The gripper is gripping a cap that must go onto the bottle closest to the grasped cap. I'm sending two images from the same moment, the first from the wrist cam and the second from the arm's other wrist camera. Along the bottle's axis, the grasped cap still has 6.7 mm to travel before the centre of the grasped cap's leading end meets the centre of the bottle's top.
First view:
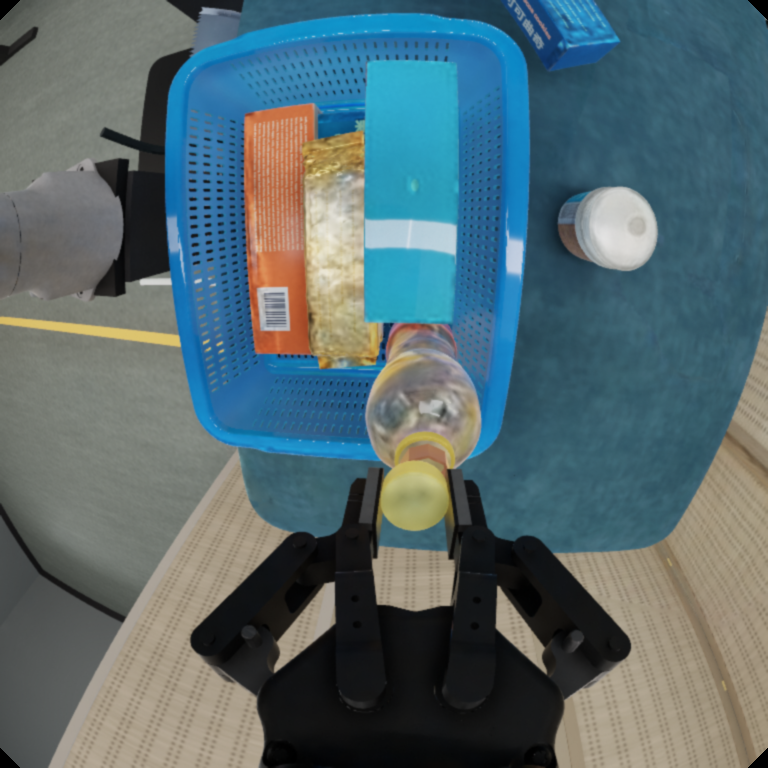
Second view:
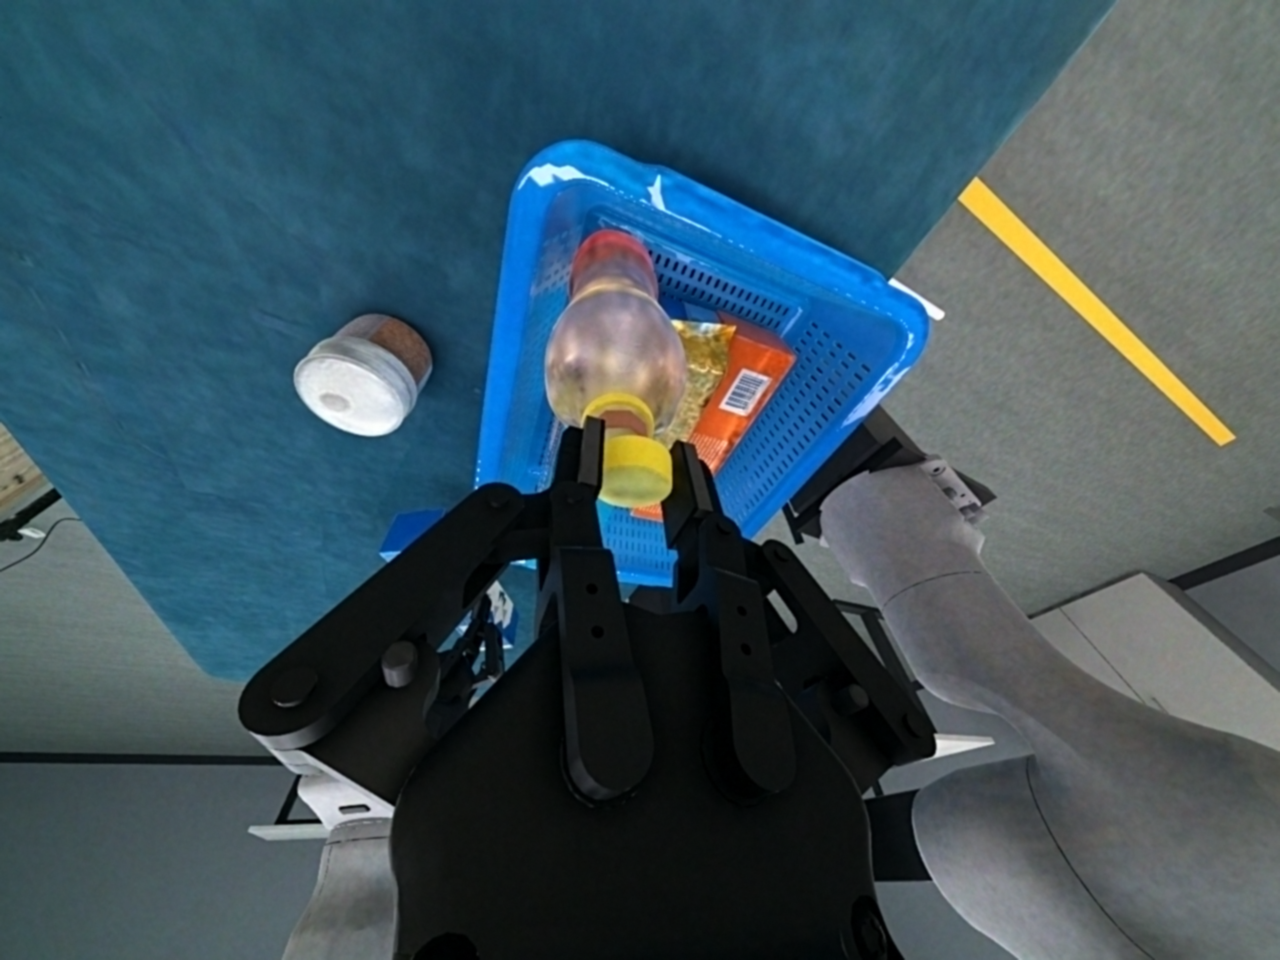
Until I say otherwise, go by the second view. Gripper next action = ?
Tilt the cap's rear end 5° right and 13° closer to the camera, pivoting on its leading end. Move the cap 5.1 mm left. Then push it straight on.
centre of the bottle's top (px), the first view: [425, 476]
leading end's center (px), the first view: [414, 488]
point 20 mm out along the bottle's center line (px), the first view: [425, 505]
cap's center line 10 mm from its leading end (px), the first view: [414, 499]
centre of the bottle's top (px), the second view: [618, 448]
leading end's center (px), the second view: [632, 458]
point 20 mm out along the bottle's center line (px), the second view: [619, 485]
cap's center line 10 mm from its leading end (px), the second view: [631, 480]
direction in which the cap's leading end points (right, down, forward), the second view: [0.02, -0.84, 0.54]
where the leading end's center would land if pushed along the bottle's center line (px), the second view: [631, 447]
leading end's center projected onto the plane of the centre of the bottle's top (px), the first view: [414, 479]
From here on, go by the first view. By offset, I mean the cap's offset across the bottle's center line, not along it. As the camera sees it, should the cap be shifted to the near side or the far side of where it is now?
the near side
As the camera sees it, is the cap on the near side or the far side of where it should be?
the far side
